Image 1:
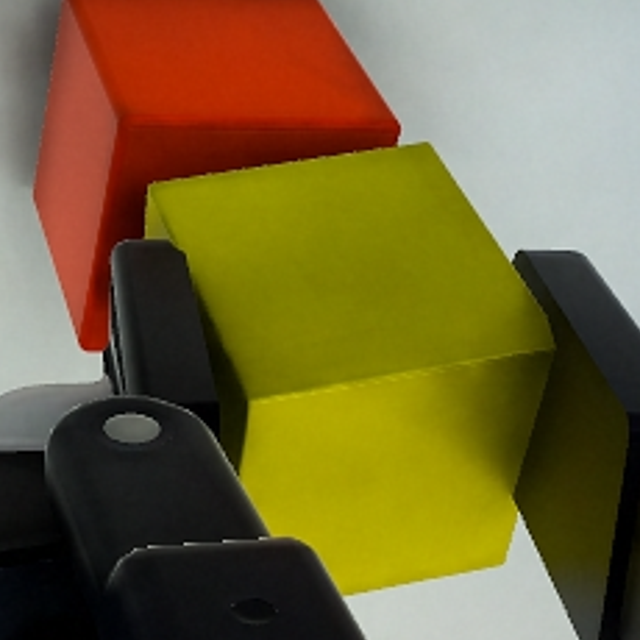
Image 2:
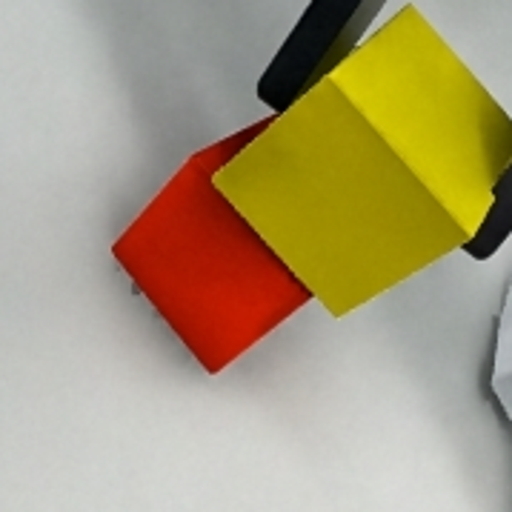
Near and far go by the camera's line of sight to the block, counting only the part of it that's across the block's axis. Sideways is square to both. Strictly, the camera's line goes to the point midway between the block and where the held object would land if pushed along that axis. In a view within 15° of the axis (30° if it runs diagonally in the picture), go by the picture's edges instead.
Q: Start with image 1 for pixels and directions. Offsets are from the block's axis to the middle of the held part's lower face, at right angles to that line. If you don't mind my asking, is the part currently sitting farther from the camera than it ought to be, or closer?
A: farther
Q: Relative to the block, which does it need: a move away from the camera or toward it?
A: toward
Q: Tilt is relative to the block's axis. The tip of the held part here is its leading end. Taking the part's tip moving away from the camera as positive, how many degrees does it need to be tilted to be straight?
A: 6°
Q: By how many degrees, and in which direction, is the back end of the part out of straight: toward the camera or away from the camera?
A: 6°, away from the camera
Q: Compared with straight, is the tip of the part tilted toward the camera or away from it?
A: The tip is tilted 6° toward the camera.
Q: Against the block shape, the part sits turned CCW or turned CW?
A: CCW
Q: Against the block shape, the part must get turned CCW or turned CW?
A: CW
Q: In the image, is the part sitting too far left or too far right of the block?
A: Right
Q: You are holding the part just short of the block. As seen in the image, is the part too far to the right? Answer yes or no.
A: Yes
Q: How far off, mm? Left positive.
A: -1.9 mm
